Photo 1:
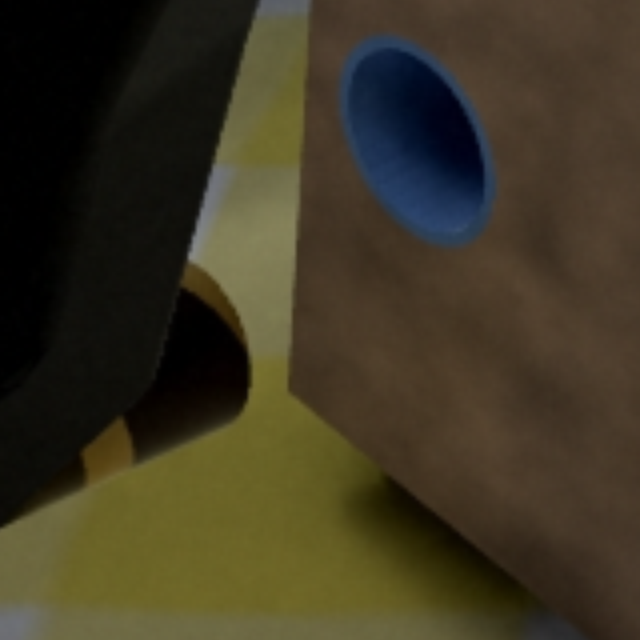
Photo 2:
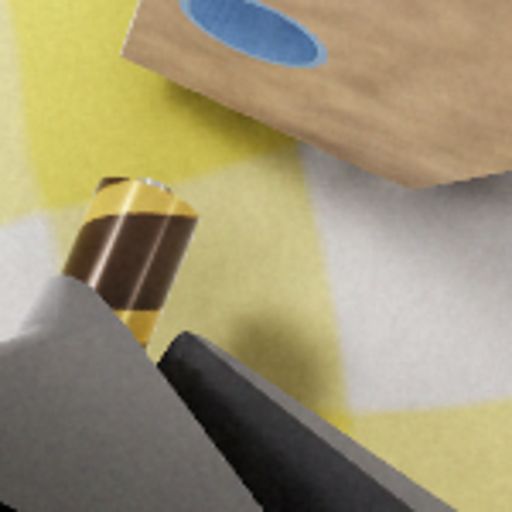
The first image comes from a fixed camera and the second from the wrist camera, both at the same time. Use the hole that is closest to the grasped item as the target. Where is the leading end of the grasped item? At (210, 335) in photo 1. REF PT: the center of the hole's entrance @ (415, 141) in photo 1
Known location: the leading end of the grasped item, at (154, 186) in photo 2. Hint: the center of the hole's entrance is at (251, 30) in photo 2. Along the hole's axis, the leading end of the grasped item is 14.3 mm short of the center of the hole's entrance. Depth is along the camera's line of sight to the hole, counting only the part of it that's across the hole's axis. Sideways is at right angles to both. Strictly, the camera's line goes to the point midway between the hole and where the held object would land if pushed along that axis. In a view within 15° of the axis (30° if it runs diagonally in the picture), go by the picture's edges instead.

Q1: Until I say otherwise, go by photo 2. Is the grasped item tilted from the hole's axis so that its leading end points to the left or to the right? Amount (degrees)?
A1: left, 2°
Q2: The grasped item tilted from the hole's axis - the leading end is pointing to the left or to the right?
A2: left
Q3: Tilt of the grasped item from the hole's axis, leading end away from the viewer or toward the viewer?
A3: away
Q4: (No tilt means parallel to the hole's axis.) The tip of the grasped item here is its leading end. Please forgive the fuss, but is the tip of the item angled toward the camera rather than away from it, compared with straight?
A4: No
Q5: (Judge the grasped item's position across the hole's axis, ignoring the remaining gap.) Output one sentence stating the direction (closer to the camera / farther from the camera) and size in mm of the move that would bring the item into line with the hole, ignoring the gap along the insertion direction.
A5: Move it 8.0 mm closer to the camera.
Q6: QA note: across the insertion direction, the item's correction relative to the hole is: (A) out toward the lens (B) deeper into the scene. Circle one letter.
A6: A
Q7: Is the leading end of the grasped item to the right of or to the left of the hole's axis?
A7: left
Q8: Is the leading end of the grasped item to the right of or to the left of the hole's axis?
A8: left
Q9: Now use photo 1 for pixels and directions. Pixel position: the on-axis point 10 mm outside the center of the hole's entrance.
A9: (287, 207)
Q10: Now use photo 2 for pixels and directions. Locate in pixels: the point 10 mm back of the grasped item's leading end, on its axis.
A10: (115, 281)
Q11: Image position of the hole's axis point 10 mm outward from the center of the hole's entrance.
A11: (201, 138)
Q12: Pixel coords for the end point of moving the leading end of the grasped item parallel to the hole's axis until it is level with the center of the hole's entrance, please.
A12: (219, 47)
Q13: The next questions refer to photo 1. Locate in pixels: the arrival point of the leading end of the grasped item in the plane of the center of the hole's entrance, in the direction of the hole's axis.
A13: (391, 237)
